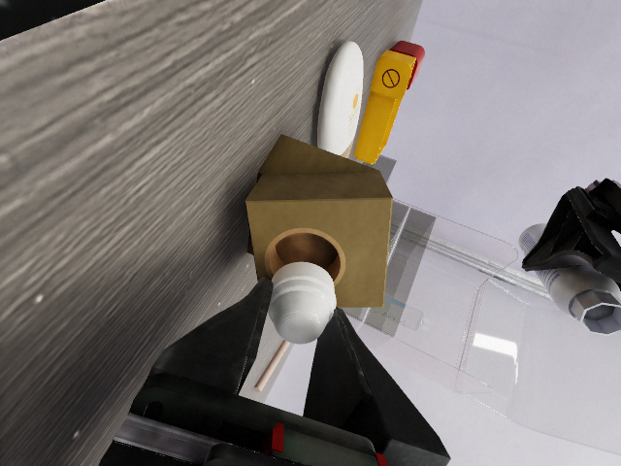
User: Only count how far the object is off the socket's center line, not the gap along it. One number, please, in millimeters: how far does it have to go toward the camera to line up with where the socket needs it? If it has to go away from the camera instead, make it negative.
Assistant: +14.1 mm
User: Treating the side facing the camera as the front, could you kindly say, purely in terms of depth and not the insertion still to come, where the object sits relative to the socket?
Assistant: Behind it
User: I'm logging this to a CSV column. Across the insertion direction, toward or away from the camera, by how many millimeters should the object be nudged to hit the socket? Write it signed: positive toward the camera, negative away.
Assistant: 14.1
